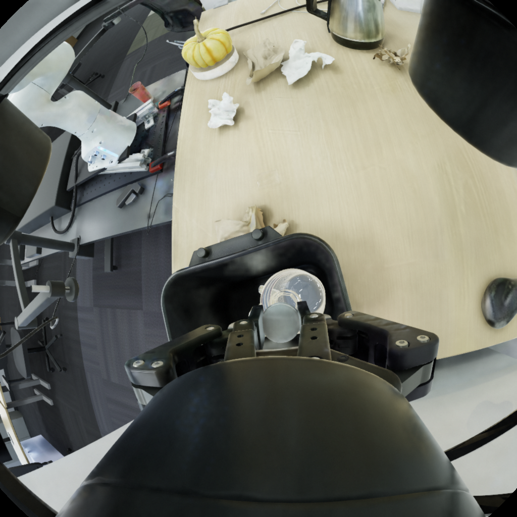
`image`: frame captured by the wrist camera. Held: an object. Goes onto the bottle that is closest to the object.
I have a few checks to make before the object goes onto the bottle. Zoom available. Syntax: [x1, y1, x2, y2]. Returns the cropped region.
[220, 270, 320, 370]
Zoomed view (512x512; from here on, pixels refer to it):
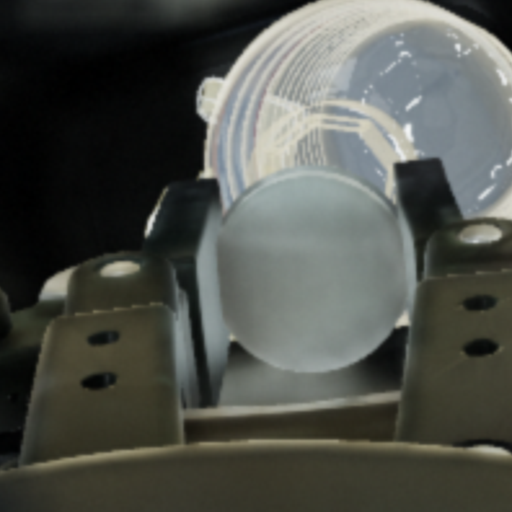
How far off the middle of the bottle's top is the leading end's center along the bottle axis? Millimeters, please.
Unclear when looking along the axis: about 0 to 20 mm. A look from the side would help.
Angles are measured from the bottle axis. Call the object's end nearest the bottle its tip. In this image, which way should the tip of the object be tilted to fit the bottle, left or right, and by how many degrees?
Right, 8.9 degrees
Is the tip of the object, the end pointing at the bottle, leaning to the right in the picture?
No
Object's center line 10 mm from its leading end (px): [310, 274]
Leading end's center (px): [312, 265]
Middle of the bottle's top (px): [326, 187]
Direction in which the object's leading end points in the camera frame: [0.12, 0.15, 0.98]
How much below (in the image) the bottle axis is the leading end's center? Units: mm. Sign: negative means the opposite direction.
10.3
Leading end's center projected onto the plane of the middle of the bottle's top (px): [324, 255]
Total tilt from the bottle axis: 9.3°
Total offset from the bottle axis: 10.3 mm
